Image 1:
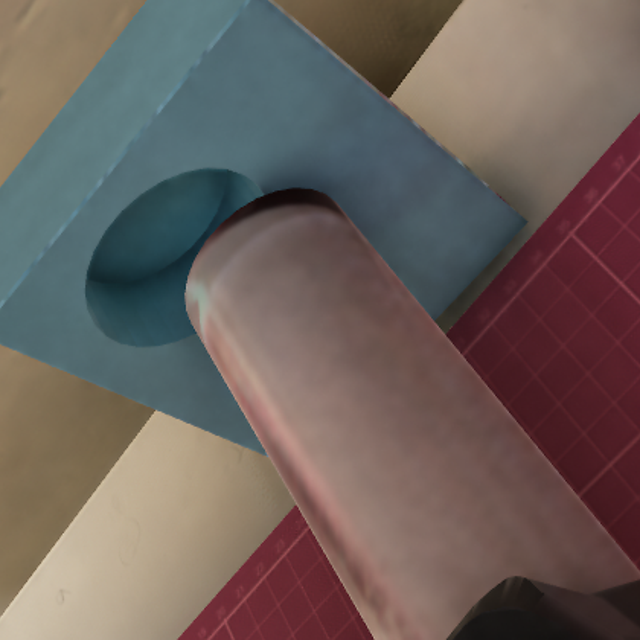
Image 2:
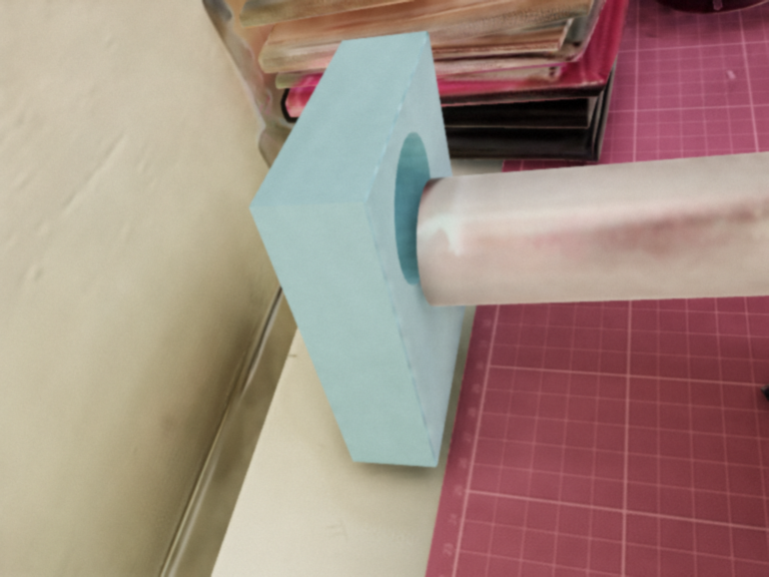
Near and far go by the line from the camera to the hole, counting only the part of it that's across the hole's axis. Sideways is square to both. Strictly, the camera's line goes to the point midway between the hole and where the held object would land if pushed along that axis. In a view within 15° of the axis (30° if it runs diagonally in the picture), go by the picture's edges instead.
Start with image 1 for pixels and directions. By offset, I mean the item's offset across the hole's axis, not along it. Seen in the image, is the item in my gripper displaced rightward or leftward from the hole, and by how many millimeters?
Rightward, 15.1 mm
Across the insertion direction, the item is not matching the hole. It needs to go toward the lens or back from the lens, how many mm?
Toward the lens, 16.2 mm.
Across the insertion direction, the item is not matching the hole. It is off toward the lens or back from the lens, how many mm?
Back from the lens, 16.2 mm.
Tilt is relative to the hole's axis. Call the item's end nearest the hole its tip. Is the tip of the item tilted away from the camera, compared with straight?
Yes
